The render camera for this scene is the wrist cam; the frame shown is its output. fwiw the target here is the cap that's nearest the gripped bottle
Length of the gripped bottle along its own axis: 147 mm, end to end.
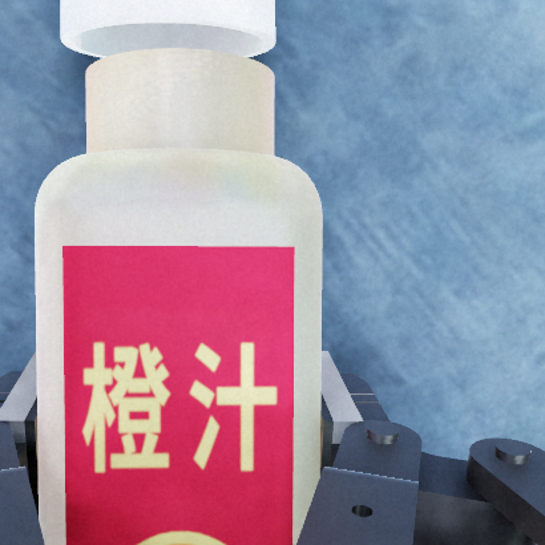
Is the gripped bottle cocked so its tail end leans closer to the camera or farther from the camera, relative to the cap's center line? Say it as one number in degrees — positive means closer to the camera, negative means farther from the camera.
7

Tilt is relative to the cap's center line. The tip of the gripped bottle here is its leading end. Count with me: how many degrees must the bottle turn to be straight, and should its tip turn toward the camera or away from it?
7 degrees, toward the camera.

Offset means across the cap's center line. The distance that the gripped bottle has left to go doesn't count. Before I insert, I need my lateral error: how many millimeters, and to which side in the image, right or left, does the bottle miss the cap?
2.1 mm, right

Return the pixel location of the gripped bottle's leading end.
(180, 78)

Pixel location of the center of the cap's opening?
(169, 44)

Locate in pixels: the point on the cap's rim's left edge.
(72, 43)

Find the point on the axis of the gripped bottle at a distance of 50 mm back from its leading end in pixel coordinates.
(181, 344)

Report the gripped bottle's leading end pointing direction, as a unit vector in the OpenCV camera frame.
[0.00, -1.00, -0.06]

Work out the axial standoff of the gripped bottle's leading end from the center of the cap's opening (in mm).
6.0 mm

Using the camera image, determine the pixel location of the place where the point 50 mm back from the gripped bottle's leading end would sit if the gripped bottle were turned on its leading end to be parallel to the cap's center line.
(183, 340)

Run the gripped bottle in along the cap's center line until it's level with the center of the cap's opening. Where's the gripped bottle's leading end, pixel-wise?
(180, 44)
